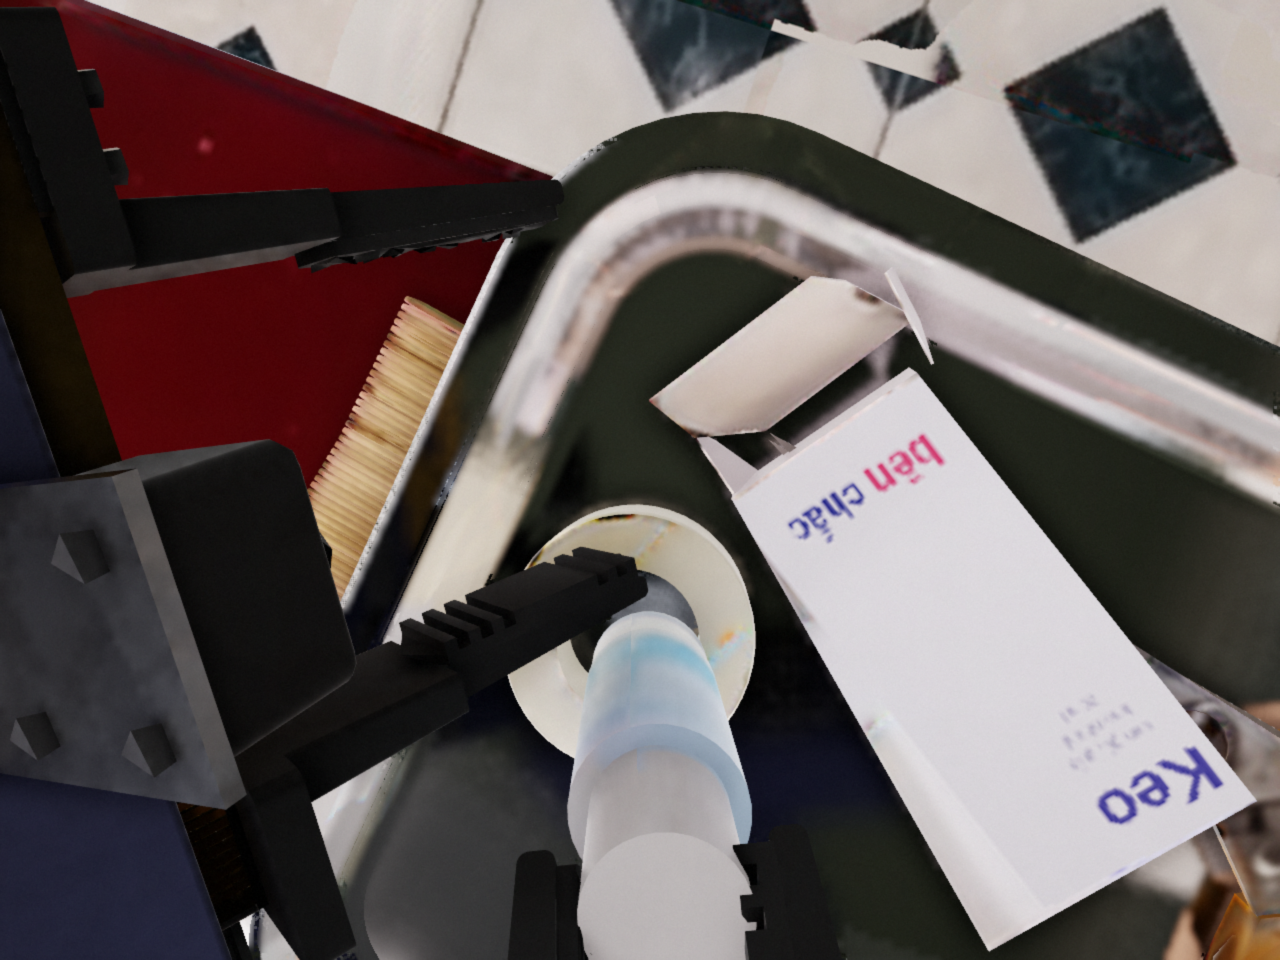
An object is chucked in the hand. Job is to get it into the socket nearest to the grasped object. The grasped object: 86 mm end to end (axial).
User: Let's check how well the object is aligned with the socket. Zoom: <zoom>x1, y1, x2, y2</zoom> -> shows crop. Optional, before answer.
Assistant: <zoom>420, 470, 860, 910</zoom>
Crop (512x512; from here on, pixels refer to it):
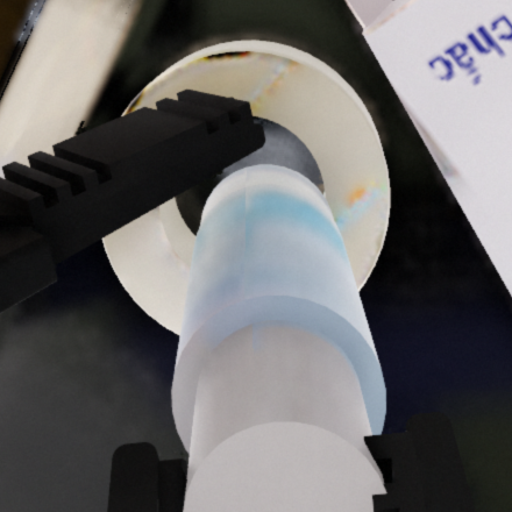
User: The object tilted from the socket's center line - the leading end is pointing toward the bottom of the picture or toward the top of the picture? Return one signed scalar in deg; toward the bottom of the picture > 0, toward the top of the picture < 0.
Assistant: -1
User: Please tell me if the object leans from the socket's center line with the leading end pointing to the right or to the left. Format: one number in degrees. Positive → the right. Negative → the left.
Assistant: -4
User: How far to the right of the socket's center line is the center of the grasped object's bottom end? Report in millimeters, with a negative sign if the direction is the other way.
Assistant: 4
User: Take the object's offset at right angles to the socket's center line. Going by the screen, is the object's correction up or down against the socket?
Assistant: The correction is up on the screen.
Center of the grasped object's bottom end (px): x=267, y=230
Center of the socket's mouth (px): x=241, y=201
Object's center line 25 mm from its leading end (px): x=270, y=280
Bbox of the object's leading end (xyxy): [200, 164, 334, 295]
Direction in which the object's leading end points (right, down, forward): [-0.01, -0.07, 1.00]
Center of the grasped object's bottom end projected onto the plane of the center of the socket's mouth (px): x=268, y=226
